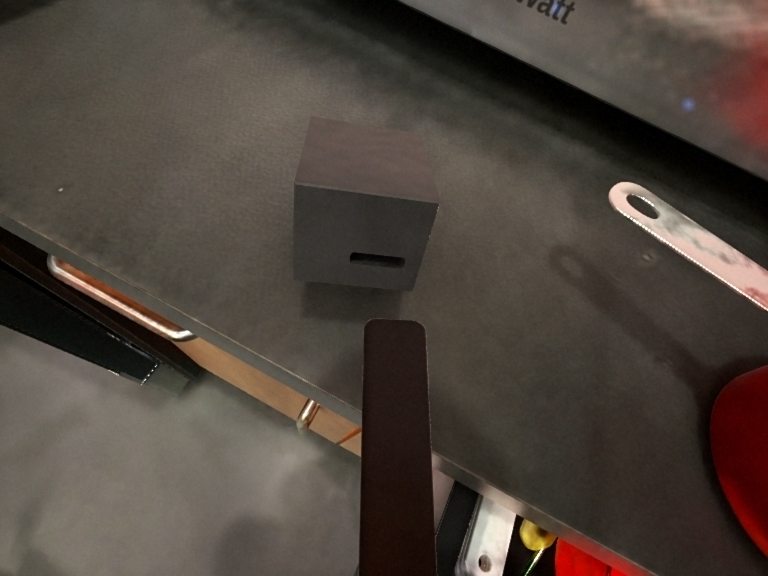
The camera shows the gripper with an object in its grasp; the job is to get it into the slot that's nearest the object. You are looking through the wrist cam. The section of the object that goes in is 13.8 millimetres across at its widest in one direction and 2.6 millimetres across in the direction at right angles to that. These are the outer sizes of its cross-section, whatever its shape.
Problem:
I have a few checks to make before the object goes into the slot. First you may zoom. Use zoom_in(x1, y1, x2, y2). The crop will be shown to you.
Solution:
zoom_in(100, 136, 540, 576)
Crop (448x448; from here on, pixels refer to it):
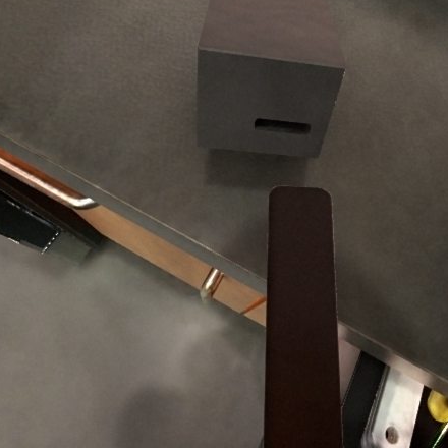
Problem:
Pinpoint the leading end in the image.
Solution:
(300, 188)
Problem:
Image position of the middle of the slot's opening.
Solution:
(282, 126)
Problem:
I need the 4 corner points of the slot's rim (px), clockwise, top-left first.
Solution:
(255, 117), (311, 124), (308, 135), (253, 129)
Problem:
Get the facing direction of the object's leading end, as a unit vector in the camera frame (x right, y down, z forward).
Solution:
[0.01, -0.67, 0.74]
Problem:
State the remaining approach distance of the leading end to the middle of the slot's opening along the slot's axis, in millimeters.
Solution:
23 mm
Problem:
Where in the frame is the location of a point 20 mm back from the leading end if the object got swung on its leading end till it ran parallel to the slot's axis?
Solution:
(307, 269)
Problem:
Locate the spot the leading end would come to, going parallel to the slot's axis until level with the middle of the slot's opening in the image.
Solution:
(294, 123)
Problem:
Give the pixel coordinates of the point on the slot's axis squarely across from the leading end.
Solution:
(286, 192)
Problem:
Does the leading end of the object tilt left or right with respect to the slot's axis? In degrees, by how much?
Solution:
3° right
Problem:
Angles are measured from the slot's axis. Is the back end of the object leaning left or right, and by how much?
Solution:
Left, 3°
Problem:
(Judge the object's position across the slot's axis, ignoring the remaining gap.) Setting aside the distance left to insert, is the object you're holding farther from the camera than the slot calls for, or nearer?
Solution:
Nearer
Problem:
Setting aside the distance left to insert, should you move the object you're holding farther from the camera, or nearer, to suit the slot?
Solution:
Farther
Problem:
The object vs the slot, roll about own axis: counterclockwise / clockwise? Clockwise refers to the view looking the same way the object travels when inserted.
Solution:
counterclockwise
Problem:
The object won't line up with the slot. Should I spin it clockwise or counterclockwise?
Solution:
Spin it 6° clockwise.
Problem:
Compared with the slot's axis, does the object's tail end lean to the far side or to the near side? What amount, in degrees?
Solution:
1° to the near side
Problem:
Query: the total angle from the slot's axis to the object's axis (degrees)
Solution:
3
